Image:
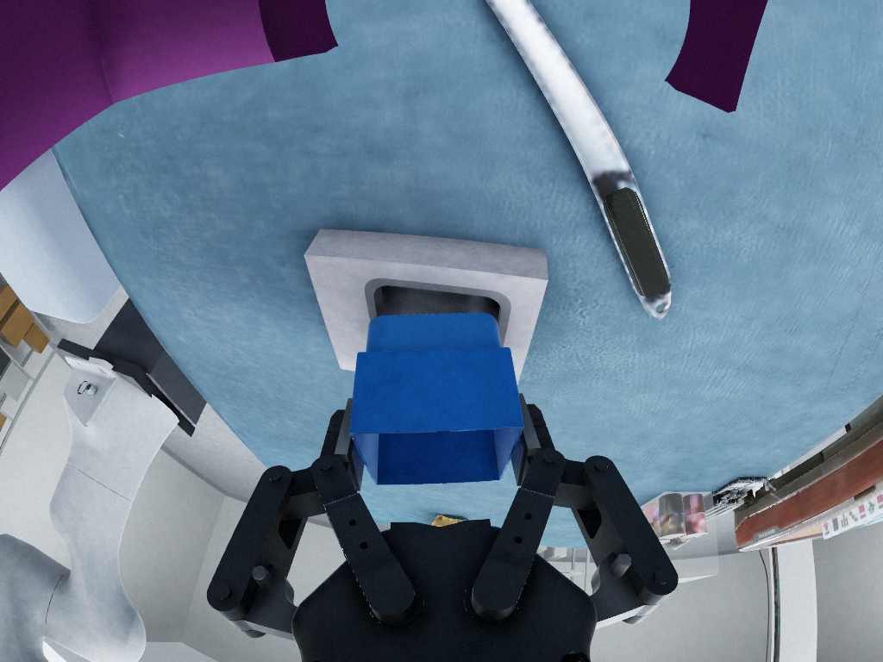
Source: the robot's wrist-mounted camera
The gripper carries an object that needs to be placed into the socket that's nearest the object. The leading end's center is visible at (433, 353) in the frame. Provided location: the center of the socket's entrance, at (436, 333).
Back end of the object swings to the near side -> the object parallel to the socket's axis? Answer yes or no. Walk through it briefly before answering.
If it were straight, the object would be seen about 54° from end-on
It's seen about 53° from end-on
Its back end leans 54 - 53 = 1° to the near side, so its leading end points to the far side
Answer: no
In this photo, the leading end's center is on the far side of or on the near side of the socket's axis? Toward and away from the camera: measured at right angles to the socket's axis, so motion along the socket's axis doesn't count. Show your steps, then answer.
Leading end at (433, 353), socket at (436, 333)
Gap along the axis ≈ 10.5 mm
Pushed straight in, it lands at (436, 337)
Its miss has a component of 3.4 px to the far side
Scale that way ≈ 1.22 px/mm
Offset = 3.4 / 1.22 = 2.8 mm
Answer: far side
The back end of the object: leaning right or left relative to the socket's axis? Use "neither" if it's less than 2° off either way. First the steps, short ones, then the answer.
Leading end at (433, 353)
50 mm back along its center line: (437, 446)
If it were straight, that would be at (413, 445)
The difference has a component of 22.9 px right
At about 2.34 px/mm, that's 22.9 / 2.34 = 9.8 mm
Its back end leans asin(9.8 / 50) = 11° that way, so its leading end points left
Answer: right
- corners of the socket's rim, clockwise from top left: (371, 283), (503, 298), (489, 374), (384, 360)
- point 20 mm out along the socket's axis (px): (429, 365)
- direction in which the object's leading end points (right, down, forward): [-0.04, -0.76, 0.64]
